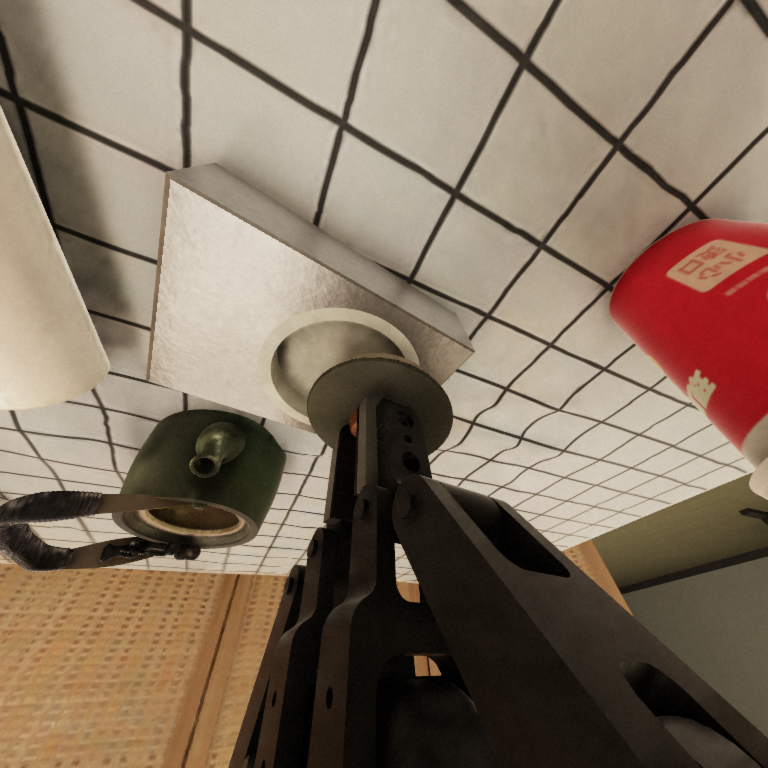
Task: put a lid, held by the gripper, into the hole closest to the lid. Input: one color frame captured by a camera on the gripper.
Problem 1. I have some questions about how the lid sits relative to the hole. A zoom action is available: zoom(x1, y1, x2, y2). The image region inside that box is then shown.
zoom(250, 100, 630, 480)
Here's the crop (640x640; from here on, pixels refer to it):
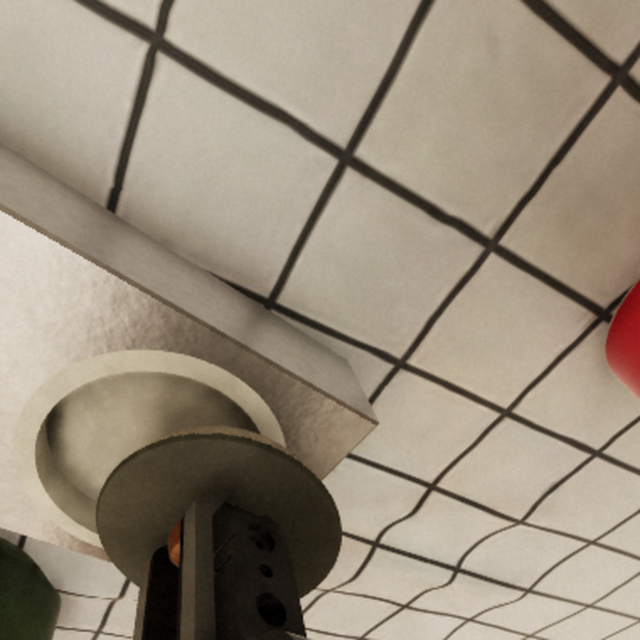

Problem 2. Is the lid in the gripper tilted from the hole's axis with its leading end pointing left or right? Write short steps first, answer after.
Leading end at x=221, y=507
10 mm back along its center line: x=217, y=533
If it were straight, that would be at x=223, y=535
The difference has a component of 6.2 px left
At about 3.96 px/mm, that's 6.2 / 3.96 = 1.6 mm
Its back end leans asin(1.6 / 10) = 9° that way, so its leading end points right
Answer: right

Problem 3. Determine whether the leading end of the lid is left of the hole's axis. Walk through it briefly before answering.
Leading end at x=221, y=507, hole at x=154, y=473
Gap along the axis ≈ 8.5 mm
Pushed straight in, it lands at x=220, y=485
Its miss has a component of 66.1 px right
Scale that way ≈ 3.62 px/mm
Offset = 66.1 / 3.62 = 18.3 mm
Answer: no

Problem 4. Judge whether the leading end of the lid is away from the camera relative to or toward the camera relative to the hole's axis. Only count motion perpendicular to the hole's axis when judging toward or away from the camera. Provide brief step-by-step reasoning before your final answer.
Leading end at x=221, y=507, hole at x=154, y=473
Gap along the axis ≈ 8.5 mm
Pushed straight in, it lands at x=220, y=485
Its miss has a component of 11.7 px away from the camera
Scale that way ≈ 2.67 px/mm
Offset = 11.7 / 2.67 = 4.4 mm
Answer: away

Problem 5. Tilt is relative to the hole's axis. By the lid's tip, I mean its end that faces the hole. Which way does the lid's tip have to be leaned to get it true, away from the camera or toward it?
Toward

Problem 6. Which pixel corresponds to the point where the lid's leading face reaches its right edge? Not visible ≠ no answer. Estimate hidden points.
x=318, y=518

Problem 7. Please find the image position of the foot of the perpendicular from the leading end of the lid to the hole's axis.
x=152, y=495
